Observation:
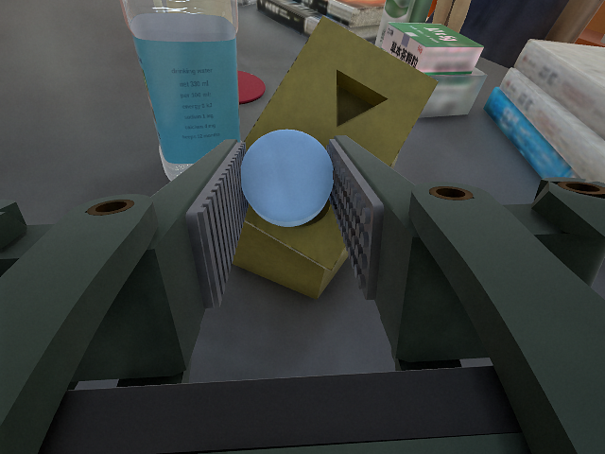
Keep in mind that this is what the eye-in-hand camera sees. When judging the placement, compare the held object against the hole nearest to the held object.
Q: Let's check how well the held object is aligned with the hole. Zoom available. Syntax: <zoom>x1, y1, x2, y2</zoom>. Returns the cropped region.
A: <zoom>200, 90, 380, 270</zoom>
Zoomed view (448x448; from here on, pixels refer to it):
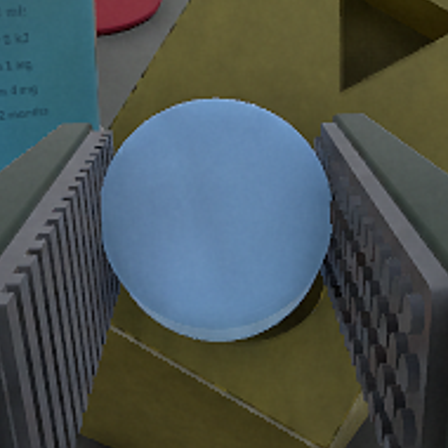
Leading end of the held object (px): [218, 239]
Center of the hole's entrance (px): [245, 252]
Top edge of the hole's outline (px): [245, 164]
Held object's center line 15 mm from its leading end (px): [216, 217]
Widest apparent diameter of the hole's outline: 180 px
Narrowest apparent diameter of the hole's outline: 175 px
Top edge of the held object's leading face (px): [219, 139]
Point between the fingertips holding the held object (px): [216, 200]
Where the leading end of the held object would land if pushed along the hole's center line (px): [219, 264]
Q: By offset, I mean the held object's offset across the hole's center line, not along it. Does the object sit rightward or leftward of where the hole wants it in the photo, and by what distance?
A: Leftward, 4.5 mm
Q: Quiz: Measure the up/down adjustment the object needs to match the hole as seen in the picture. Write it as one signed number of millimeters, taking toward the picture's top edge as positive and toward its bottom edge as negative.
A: +2.2 mm
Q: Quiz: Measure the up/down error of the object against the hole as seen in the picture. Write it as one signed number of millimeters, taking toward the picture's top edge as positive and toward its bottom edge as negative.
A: -2.2 mm
